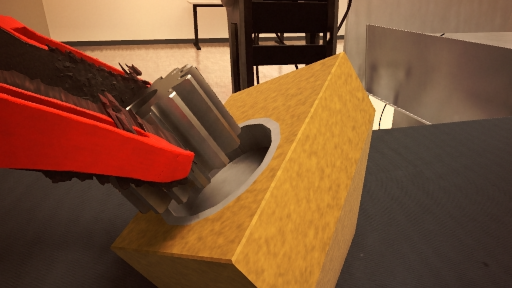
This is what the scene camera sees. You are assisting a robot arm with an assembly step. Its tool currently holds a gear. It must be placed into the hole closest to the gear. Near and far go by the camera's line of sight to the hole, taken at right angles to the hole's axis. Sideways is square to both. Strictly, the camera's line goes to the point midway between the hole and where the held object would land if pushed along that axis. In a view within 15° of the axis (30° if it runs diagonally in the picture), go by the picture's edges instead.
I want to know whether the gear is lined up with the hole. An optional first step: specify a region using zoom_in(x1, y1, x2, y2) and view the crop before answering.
zoom_in(80, 58, 310, 288)
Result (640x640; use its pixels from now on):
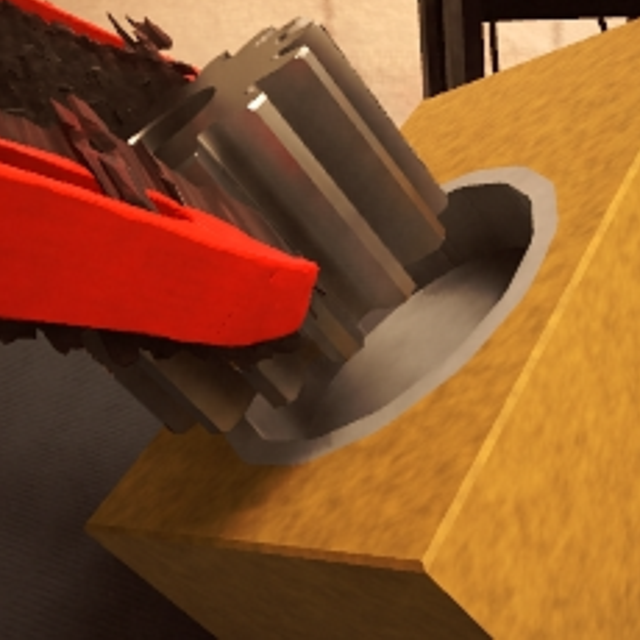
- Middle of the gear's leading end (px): (303, 297)
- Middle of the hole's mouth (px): (385, 300)
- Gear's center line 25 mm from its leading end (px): (161, 136)
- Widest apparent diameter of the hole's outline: 359 px
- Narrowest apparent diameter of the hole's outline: 145 px
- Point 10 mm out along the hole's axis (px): (335, 243)
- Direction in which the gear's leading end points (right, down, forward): [0.53, 0.73, 0.44]
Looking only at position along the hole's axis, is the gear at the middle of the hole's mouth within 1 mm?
No
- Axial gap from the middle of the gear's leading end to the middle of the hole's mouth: 7.7 mm
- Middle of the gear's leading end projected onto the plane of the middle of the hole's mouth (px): (343, 341)
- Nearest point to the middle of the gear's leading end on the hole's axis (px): (347, 256)
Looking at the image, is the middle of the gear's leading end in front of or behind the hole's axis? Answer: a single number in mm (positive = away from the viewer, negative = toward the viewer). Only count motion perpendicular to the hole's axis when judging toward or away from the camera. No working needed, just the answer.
-0.9
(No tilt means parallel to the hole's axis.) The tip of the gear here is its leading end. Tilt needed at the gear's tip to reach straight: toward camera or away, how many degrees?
Toward, 2°
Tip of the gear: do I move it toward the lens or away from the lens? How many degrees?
Toward the lens, 2°
